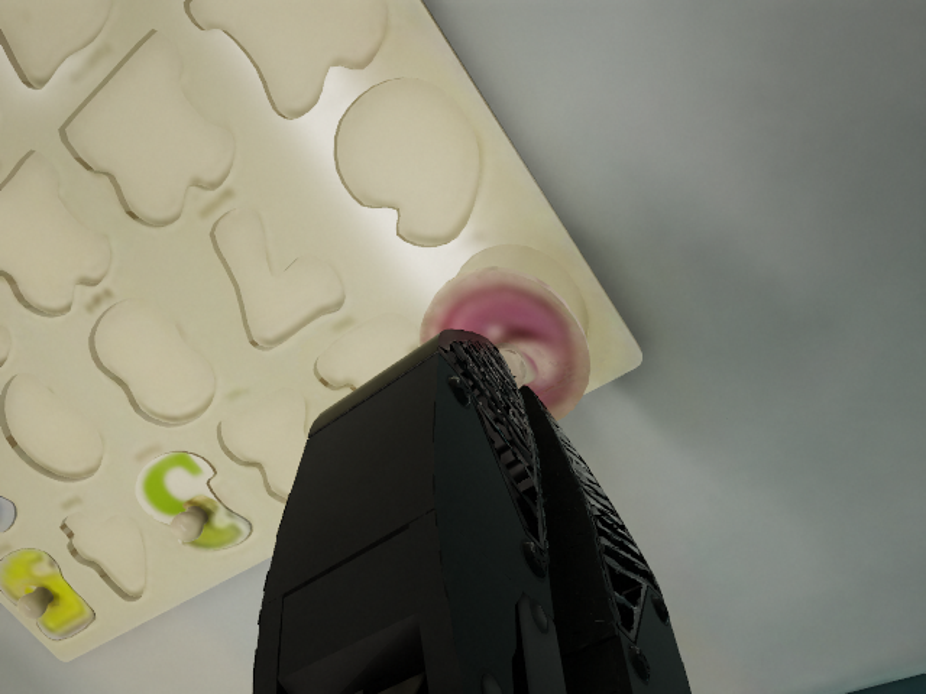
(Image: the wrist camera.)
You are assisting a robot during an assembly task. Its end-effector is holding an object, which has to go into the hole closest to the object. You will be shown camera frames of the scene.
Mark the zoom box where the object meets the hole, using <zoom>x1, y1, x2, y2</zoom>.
<zoom>350, 180, 690, 520</zoom>
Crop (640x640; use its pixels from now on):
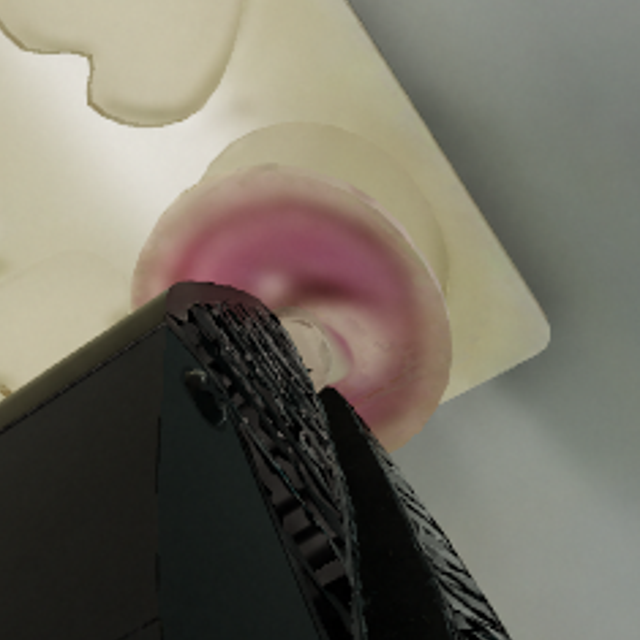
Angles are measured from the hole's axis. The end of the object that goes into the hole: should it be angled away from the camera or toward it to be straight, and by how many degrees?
Away from the camera, 4°
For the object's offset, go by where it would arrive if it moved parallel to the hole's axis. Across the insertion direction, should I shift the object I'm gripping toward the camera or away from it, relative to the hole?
I should shift it away from the camera.
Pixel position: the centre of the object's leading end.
(295, 317)
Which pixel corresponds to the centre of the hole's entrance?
(316, 258)
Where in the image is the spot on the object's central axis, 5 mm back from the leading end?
(292, 335)
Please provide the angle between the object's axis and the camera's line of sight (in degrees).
27 deg
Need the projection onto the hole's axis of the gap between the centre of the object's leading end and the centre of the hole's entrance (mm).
35 mm
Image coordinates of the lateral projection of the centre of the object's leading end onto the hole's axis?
(293, 343)
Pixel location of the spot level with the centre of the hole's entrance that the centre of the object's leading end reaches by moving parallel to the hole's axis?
(318, 236)
